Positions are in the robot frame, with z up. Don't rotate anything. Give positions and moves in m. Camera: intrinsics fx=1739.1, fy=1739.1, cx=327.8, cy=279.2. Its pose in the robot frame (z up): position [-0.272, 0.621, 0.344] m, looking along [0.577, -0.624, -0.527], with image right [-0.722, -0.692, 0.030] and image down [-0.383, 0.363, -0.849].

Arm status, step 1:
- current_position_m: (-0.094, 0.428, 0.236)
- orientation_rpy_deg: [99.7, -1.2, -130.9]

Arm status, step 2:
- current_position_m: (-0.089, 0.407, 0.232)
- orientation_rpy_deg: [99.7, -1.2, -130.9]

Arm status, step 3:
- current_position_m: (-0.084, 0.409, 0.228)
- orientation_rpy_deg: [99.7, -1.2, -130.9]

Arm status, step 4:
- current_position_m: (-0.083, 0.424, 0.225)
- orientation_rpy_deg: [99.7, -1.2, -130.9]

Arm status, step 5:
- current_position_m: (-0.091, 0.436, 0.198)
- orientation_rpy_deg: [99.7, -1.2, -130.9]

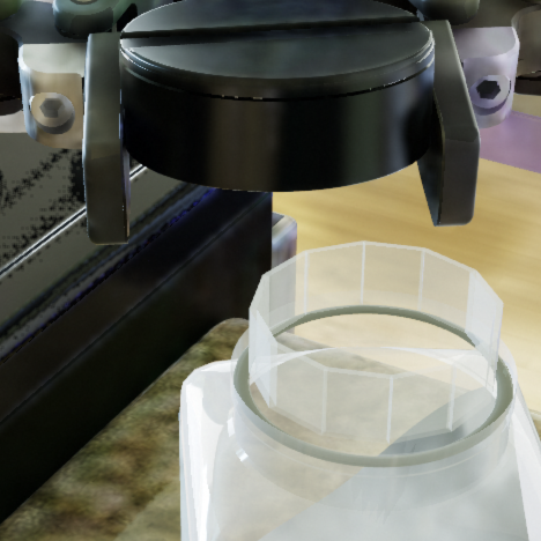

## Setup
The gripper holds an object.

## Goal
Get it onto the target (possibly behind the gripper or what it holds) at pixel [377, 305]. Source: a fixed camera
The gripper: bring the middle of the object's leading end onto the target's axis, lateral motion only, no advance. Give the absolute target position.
(-0.103, 0.420, 0.198)
